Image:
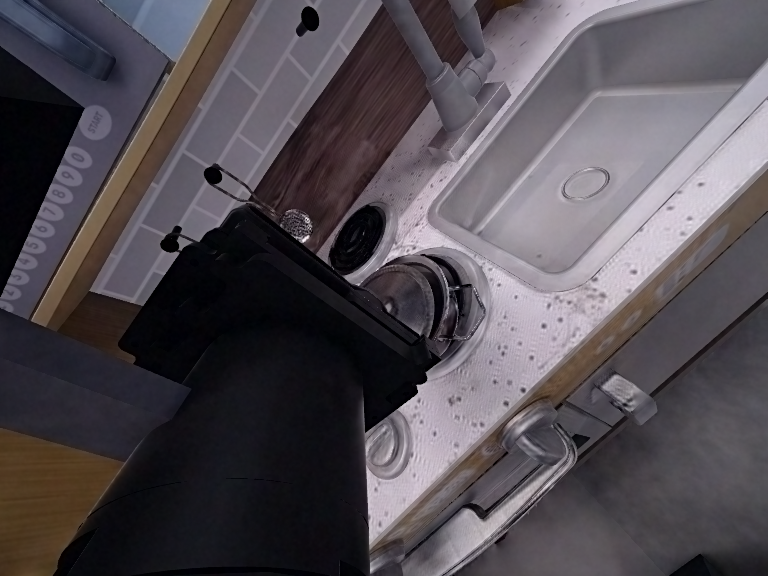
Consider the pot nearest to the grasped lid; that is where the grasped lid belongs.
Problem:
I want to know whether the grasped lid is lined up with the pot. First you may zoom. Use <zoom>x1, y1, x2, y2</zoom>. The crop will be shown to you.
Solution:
<zoom>250, 220, 530, 500</zoom>
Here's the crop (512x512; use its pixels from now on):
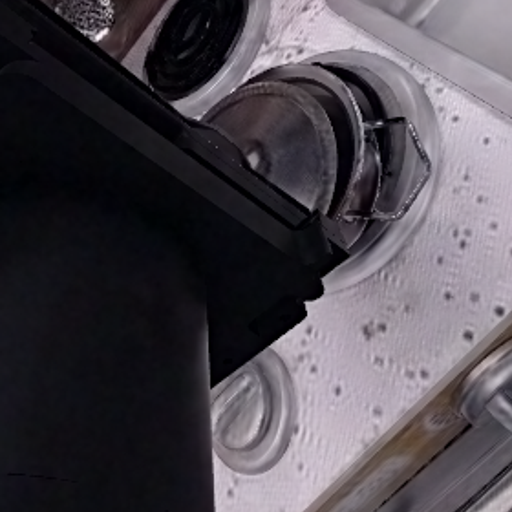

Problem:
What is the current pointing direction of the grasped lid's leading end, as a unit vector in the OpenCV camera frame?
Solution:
[0.62, 0.38, 0.69]

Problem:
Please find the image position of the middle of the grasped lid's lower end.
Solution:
(240, 179)

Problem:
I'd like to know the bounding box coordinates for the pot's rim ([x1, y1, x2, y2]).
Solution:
[184, 66, 357, 275]

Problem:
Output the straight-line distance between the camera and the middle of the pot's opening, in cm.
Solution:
21.4 cm

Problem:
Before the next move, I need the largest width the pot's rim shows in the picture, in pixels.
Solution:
221 px

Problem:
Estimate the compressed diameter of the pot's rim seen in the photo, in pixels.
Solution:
156 px

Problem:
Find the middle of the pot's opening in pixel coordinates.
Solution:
(259, 163)

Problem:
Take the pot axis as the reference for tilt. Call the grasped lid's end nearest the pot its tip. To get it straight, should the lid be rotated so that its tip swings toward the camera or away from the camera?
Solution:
Toward the camera

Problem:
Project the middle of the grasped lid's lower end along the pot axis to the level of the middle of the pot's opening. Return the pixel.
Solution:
(250, 183)

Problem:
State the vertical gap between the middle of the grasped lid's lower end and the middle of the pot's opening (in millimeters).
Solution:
6.4 mm
